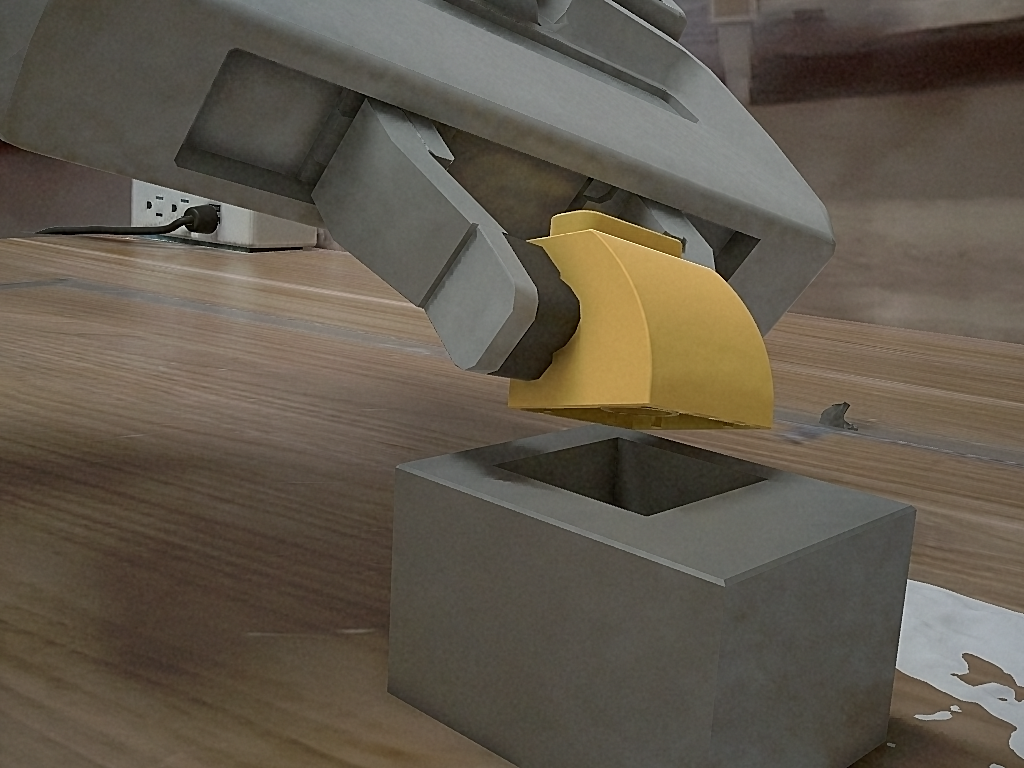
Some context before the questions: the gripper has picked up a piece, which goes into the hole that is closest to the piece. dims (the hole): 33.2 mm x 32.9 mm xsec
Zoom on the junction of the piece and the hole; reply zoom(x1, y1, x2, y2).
zoom(320, 140, 860, 680)
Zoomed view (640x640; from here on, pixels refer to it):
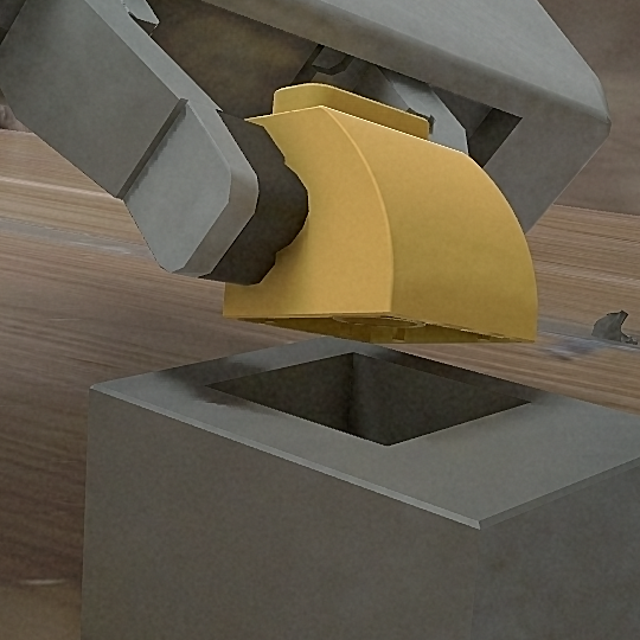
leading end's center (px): (378, 330)
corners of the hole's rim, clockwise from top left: (203, 385), (353, 352), (532, 402), (387, 446)
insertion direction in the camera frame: [-0.06, 0.98, 0.21]
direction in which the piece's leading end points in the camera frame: [-0.09, 0.99, -0.12]
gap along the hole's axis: 8.9 mm
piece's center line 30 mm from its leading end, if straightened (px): (395, 117)
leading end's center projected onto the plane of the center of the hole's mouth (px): (373, 391)
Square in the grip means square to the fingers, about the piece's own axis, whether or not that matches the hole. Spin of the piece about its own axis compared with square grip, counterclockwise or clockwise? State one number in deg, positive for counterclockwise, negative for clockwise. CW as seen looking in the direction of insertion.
1
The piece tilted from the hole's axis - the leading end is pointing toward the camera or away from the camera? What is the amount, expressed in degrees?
toward, 19°
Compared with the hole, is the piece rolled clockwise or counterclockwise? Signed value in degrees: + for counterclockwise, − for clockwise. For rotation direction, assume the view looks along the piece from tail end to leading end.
-4
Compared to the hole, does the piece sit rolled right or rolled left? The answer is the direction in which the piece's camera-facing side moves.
left
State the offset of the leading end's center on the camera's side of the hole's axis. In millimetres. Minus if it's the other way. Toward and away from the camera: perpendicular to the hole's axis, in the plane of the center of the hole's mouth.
-1.6
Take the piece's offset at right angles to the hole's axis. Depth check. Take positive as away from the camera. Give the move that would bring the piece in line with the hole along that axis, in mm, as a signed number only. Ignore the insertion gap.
-1.6
